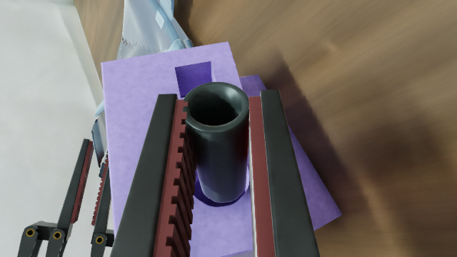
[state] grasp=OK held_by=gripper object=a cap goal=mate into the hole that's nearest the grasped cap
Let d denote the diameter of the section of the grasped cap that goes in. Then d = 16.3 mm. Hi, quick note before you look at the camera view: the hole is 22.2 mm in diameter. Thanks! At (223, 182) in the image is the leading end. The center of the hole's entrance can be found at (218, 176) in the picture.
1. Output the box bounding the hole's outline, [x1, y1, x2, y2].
[187, 147, 249, 206]
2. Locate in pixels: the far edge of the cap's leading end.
(223, 163)
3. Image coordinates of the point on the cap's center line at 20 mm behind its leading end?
(219, 147)
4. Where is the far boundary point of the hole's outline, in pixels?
(219, 147)
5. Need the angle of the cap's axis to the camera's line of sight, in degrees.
30
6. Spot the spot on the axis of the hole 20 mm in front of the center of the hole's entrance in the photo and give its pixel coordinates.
(218, 154)
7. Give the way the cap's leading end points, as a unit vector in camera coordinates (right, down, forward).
[0.04, 0.63, 0.78]
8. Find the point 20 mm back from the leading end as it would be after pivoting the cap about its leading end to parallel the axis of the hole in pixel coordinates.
(224, 160)
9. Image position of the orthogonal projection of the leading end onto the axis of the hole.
(218, 167)
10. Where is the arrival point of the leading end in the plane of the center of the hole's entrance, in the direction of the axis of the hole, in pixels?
(223, 190)
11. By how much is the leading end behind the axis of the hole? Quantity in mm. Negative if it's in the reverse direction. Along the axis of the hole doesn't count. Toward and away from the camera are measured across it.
-5.2
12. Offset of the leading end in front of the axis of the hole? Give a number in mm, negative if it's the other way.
5.2
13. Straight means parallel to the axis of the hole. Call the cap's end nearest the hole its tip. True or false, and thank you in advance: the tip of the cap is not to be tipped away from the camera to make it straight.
False
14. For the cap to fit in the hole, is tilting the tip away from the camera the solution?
Yes
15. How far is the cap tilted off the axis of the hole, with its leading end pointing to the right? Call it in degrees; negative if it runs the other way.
4
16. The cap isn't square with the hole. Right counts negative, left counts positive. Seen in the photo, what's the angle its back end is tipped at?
4°
